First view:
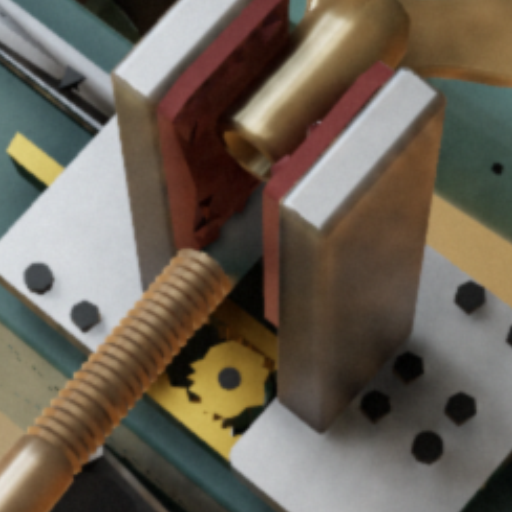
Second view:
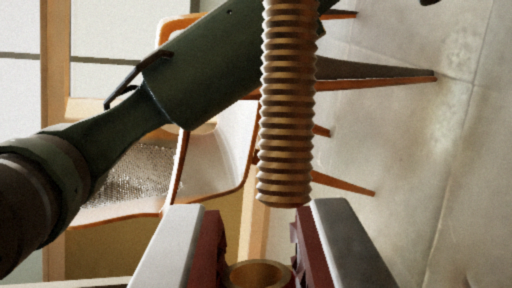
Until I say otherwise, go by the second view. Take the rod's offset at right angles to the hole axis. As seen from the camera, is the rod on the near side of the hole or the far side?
near
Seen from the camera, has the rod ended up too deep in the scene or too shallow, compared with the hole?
Too shallow
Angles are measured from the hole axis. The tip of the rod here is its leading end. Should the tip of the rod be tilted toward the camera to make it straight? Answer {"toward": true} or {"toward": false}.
{"toward": false}
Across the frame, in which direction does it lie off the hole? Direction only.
right
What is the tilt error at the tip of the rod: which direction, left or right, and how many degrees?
Left, 4.4°
